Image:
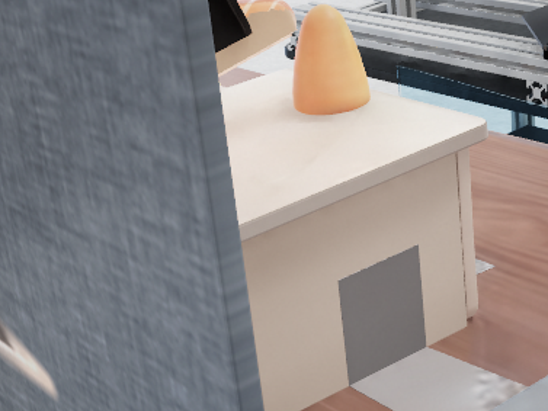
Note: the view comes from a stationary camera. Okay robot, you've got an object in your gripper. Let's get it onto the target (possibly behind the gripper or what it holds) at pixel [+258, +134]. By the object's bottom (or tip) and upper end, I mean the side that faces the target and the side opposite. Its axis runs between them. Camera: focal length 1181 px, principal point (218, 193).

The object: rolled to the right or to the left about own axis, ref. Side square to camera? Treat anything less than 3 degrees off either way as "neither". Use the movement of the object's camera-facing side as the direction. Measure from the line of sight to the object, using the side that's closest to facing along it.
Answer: right
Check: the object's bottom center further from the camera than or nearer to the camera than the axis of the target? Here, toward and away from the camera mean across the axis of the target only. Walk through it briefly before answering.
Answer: Bottom at (246, 60), target at (258, 134)
Gap along the axis ≈ 31.5 mm
Pushed straight on, it lands at (255, 126)
Its miss has a component of 8.2 px further from the camera
Scale that way ≈ 0.74 px/mm
Offset = 8.2 / 0.74 = 11.1 mm
Answer: further
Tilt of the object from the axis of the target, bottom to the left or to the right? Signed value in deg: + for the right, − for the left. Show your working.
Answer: Bottom at (246, 60)
10 mm back along its center line: (235, 40)
If it were straight, that would be at (243, 38)
The difference has a component of 8.3 px to the left
At about 2.25 px/mm, that's 8.3 / 2.25 = 3.7 mm
Its upper end leans asin(3.7 / 10) = 22° that way, so its bottom points to the right
Answer: 22
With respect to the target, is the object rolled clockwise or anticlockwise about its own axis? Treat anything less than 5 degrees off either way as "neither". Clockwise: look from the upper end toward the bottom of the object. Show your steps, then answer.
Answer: Across its bottom, its midline runs from (195, 89) to (297, 31)
Matched to the target, that would run from (201, 86) to (289, 35)
So it's rolled about 24° clockwise
Answer: clockwise
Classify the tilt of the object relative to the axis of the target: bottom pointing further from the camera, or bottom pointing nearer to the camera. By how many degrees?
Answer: nearer, 14 degrees
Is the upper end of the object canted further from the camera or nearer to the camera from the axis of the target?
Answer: further
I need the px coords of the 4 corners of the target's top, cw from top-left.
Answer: (42, 147), (287, 65), (493, 120), (216, 232)
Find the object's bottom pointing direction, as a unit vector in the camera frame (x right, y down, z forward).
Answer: [0.49, 0.87, 0.12]
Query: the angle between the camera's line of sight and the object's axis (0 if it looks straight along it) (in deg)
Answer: 88 degrees
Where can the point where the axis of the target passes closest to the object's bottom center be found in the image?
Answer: (250, 67)
